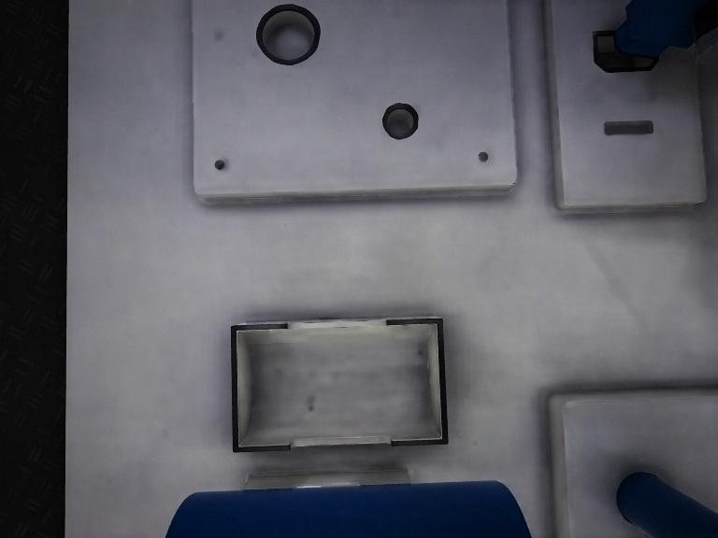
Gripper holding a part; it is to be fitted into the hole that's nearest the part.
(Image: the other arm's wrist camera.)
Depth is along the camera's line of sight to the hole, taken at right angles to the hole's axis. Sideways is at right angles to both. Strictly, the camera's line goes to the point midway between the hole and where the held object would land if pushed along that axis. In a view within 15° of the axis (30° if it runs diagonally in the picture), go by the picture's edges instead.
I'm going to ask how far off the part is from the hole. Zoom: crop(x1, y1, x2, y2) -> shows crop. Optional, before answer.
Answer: crop(558, 0, 718, 160)
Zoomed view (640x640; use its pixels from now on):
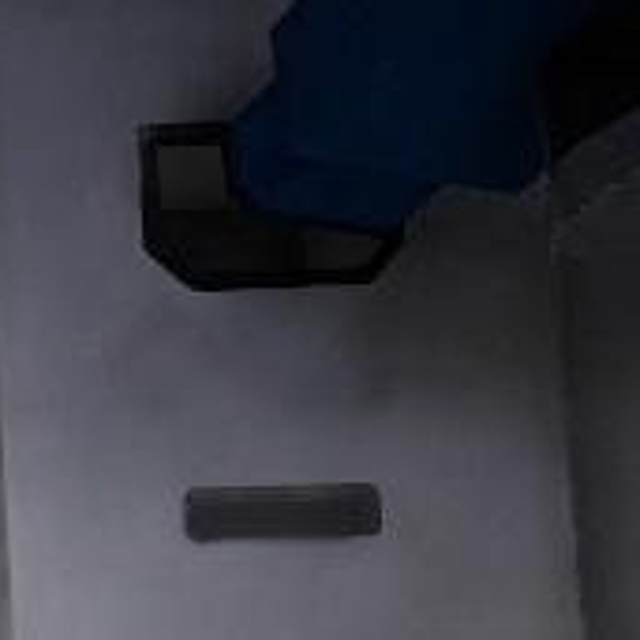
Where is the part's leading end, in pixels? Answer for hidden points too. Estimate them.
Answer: (310, 188)
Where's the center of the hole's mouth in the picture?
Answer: (272, 204)
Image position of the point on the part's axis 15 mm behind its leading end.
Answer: (457, 53)
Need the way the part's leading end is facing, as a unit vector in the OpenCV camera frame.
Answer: [-0.19, 0.24, 0.95]
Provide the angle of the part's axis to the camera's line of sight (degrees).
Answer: 55°
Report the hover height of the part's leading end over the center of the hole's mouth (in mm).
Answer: 4.6 mm
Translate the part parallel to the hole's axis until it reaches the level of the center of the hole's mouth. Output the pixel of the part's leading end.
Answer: (278, 217)
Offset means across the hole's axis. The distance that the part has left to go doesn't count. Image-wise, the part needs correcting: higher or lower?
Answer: Higher
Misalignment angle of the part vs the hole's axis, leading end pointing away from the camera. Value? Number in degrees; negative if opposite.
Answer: -14
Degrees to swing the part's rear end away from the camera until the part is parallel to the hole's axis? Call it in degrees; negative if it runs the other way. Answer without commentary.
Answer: -14
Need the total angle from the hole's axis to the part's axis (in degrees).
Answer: 14°
